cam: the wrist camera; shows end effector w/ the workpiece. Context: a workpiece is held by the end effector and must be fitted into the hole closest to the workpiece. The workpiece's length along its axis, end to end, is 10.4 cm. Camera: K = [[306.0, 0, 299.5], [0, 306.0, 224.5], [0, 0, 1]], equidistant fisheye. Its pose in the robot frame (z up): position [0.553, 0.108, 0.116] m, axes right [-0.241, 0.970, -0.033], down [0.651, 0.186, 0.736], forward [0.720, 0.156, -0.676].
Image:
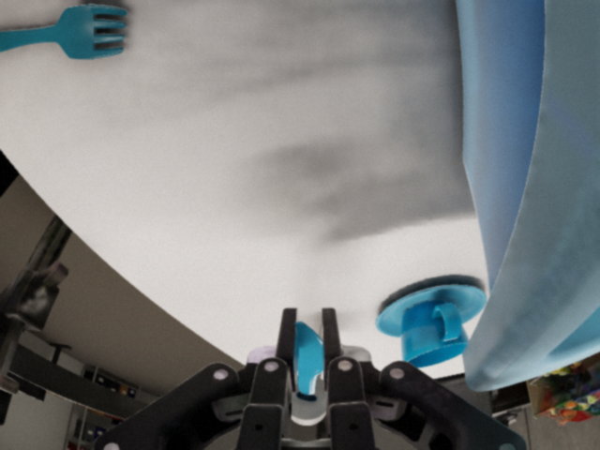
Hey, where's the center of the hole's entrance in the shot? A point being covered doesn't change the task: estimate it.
(306, 396)

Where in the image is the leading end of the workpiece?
(306, 393)

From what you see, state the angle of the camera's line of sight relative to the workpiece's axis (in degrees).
17

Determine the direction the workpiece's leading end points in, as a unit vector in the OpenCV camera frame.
[0.01, 0.75, 0.67]

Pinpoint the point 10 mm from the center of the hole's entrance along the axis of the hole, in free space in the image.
(306, 394)

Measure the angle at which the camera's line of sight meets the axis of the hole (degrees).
10

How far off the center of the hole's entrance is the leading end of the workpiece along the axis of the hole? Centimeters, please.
Hard to tell when looking along the axis: probably 0.00 to 0.70 cm. A look from the side would help.

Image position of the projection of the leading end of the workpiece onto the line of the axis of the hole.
(306, 395)

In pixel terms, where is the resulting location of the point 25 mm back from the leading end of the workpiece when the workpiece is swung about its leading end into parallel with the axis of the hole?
(306, 386)

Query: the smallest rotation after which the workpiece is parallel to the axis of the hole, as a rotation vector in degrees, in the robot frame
[-2, 5, 1]

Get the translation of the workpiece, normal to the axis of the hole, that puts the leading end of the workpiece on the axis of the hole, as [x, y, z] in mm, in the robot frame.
[0.1, -0.2, 1.8]

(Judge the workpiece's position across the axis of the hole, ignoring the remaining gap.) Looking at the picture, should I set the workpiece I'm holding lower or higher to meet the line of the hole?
lower

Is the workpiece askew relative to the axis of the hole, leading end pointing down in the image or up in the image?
Down

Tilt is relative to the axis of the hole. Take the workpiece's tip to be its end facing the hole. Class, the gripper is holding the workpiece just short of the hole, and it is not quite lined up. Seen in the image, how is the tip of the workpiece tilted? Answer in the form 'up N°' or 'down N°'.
down 6°
